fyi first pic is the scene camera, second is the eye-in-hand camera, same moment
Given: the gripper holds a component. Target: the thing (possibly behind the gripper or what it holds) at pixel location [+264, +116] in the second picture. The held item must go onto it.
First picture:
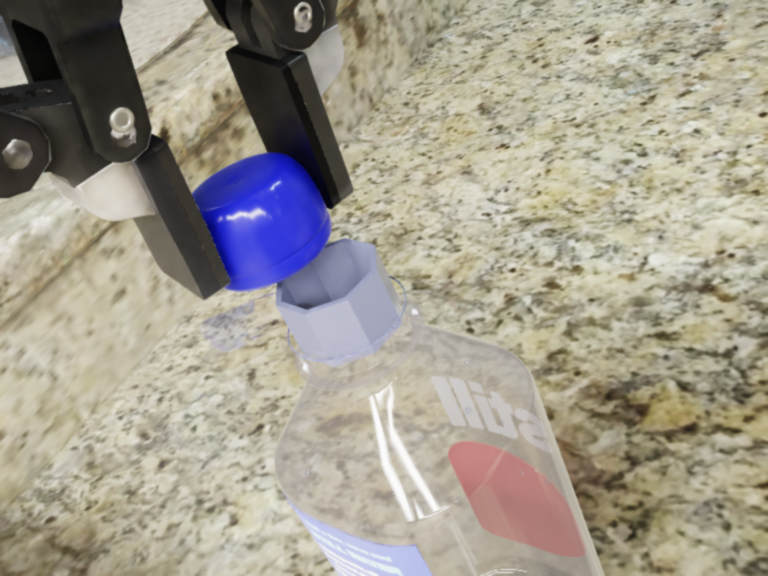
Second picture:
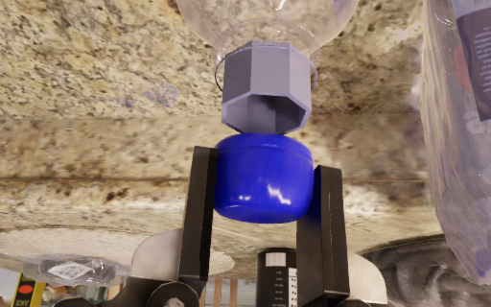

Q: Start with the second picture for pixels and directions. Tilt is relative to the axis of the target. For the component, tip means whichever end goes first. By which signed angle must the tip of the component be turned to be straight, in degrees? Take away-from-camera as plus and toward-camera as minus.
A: +4.0°
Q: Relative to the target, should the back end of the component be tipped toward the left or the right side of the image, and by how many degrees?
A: Toward the right side, 2.2 degrees
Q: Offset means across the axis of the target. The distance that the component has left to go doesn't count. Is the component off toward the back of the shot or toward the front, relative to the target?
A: Toward the back
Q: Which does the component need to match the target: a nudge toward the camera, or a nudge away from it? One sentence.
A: It needs a nudge toward the camera.
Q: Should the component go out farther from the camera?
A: No
